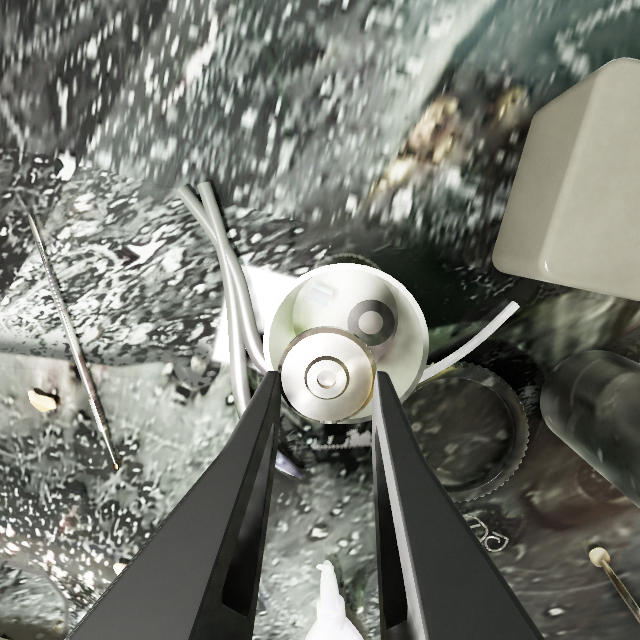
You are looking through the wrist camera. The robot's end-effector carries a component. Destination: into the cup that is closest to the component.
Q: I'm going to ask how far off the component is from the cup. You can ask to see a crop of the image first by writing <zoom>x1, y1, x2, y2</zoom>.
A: <zoom>180, 130, 510, 460</zoom>
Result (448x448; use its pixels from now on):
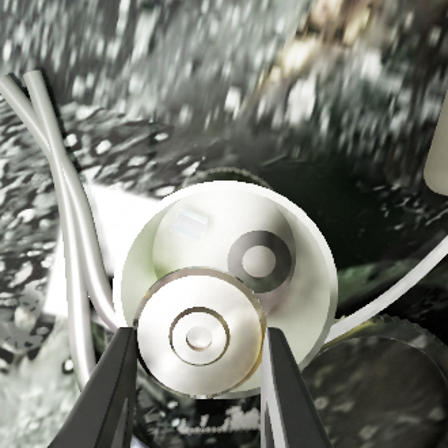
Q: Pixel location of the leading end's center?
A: (200, 329)
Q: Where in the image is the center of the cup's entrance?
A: (224, 294)
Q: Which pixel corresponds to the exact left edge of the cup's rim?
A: (120, 287)
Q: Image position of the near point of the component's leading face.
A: (204, 264)
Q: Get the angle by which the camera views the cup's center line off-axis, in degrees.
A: 14.5
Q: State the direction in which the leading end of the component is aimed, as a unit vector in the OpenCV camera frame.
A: [0.05, -0.16, 0.99]
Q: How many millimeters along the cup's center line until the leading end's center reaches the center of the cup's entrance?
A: Unclear when looking along the axis: roughly 8 to 24 mm. A look from the side would help.
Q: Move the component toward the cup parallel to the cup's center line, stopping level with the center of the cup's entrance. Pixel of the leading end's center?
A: (202, 307)
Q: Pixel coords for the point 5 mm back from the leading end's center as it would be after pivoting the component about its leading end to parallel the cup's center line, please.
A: (199, 336)
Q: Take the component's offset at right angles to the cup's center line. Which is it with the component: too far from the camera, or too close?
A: Too far from the camera, 4.1 mm.
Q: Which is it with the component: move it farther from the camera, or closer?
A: Move it closer to the camera, 4.1 mm.
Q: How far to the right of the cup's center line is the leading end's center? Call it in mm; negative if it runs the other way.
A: -5.4
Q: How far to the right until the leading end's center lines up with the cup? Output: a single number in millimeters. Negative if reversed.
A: 5.4
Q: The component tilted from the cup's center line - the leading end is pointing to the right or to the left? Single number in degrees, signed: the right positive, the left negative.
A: -0.4
